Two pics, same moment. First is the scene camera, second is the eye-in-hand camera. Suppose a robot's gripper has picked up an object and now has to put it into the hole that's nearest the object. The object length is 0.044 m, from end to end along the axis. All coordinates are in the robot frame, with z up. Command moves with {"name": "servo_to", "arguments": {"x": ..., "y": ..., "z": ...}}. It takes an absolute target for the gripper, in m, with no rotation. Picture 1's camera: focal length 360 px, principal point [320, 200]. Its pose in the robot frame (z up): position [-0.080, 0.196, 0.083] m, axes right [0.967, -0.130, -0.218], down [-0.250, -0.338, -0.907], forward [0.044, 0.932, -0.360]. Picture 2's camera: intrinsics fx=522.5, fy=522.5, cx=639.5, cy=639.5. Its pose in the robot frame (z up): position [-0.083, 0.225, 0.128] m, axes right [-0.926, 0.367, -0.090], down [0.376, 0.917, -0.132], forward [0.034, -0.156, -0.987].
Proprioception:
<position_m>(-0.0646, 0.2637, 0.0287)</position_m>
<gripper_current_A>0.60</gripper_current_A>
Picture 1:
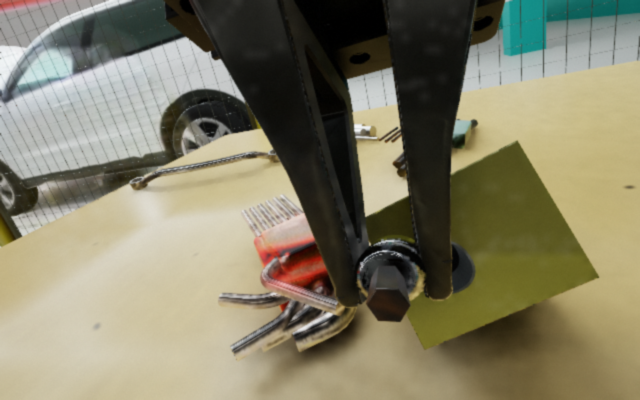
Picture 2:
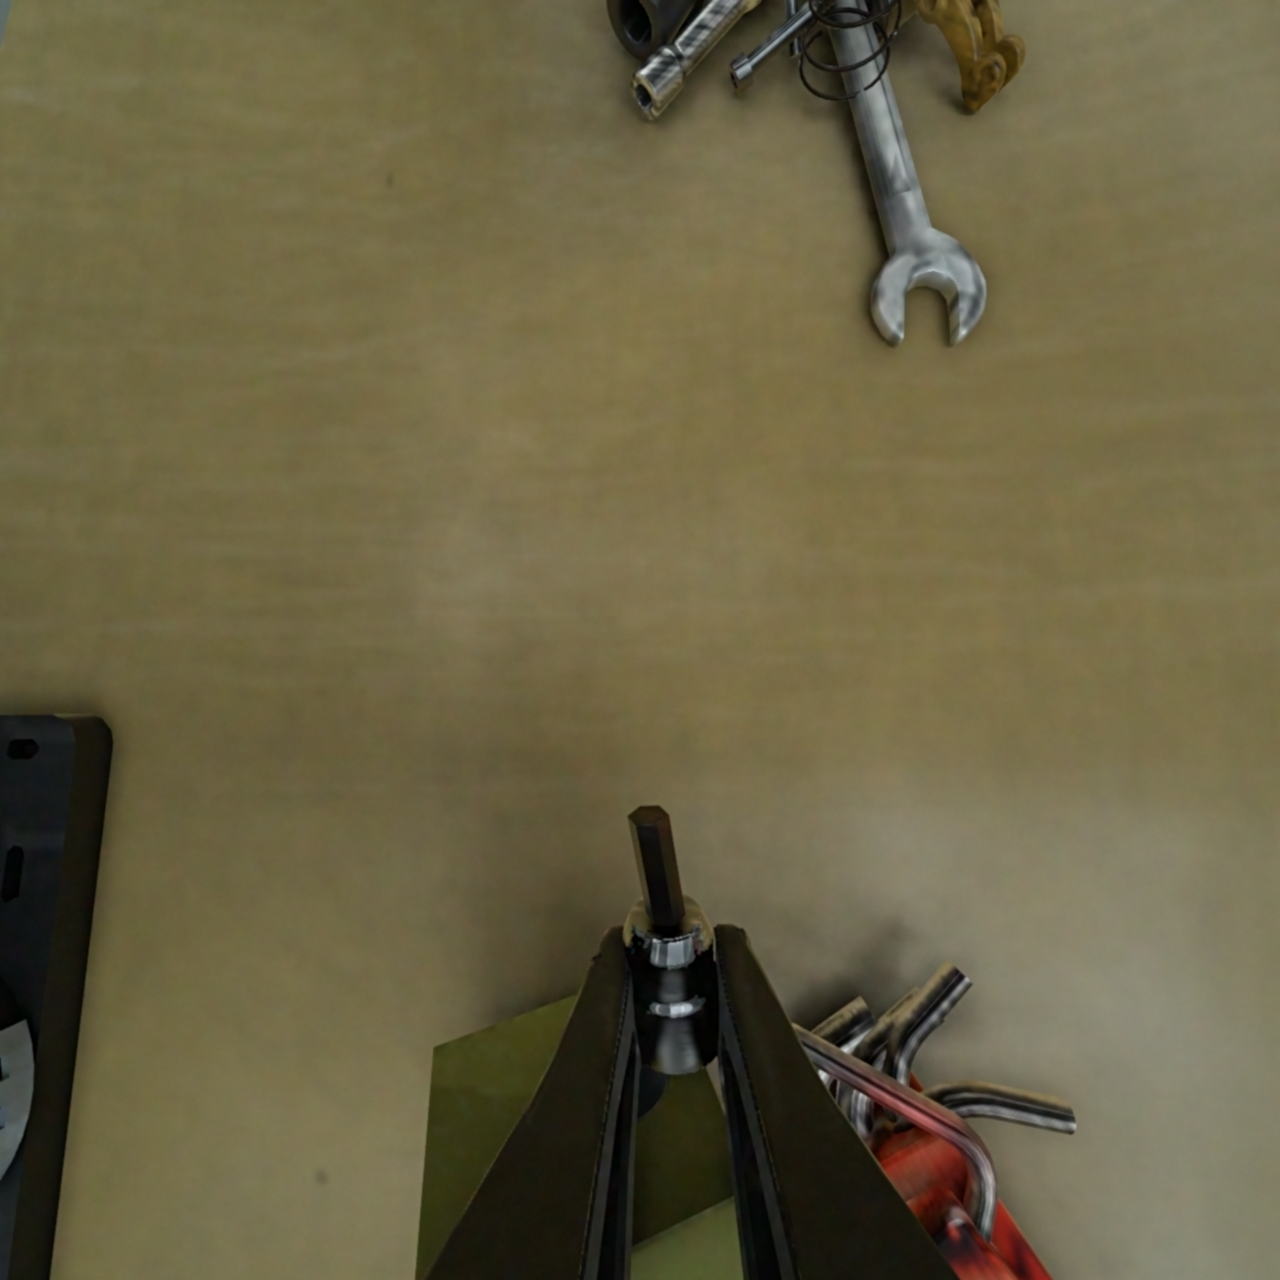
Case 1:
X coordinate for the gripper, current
-0.0646 m
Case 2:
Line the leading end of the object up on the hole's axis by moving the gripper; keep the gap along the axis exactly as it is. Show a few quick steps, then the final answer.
Now at (-0.0646, 0.2637, 0.0287)
Move by (0.0110, -0.0055, -0.0046)
x: -0.0646 + 0.0110 = -0.0536
y: 0.2637 - 0.0055 = 0.2582
z: 0.0287 - 0.0046 = 0.0241
Answer: {"name": "servo_to", "arguments": {"x": -0.0536, "y": 0.2582, "z": 0.0241}}
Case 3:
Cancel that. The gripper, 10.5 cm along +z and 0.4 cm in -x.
{"name": "servo_to", "arguments": {"x": -0.0686, "y": 0.2637, "z": 0.1337}}
